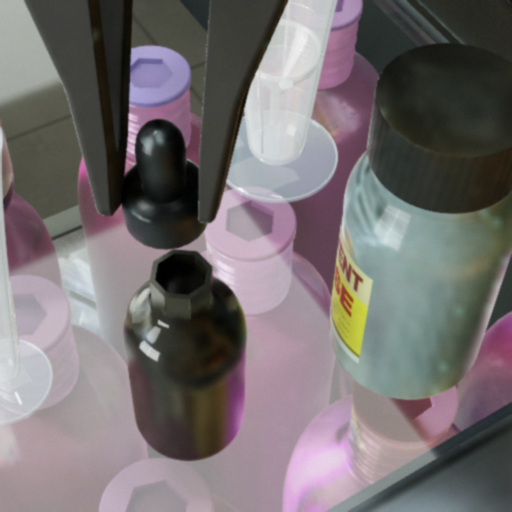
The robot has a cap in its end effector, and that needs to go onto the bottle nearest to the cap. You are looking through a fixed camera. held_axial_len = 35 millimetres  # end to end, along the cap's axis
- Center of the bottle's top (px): (181, 273)
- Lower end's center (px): (167, 215)
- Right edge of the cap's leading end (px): (210, 211)
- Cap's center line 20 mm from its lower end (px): (162, 168)
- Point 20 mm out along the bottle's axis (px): (178, 226)
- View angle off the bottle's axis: 37°
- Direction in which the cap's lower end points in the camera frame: [-0.01, 0.52, 0.85]
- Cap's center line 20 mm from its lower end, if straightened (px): (163, 161)
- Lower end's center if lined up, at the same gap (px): (178, 228)
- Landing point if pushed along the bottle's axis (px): (170, 260)
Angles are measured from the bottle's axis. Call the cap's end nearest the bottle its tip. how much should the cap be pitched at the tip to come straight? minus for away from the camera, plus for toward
+6°
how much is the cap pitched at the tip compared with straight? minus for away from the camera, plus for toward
-6°
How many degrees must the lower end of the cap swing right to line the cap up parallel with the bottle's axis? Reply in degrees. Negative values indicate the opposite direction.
-1
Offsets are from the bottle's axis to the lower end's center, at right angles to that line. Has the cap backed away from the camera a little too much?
Yes
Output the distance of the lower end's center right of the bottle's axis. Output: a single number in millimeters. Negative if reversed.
-2.6
